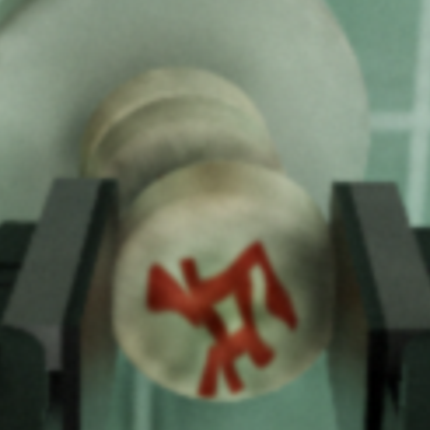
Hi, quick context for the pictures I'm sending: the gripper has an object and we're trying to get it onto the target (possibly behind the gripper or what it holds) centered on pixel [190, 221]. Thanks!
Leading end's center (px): (223, 256)
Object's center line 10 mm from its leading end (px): (223, 306)
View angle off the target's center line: 29 degrees
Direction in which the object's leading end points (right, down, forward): [-0.03, -0.30, 0.95]
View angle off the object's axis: 30 degrees
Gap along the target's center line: 11.3 mm
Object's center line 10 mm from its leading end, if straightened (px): (234, 305)
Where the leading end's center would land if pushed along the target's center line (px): (213, 208)
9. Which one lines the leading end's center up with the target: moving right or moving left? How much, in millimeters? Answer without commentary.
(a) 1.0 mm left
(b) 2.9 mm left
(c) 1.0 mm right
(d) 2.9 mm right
b
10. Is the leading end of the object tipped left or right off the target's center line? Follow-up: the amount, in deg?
Right, 7 degrees
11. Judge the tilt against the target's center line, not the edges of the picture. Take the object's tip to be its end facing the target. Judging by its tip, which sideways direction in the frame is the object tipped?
Right
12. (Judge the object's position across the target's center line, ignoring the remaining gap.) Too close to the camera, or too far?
Too close.
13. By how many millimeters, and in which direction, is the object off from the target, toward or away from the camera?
1.0 mm toward the camera
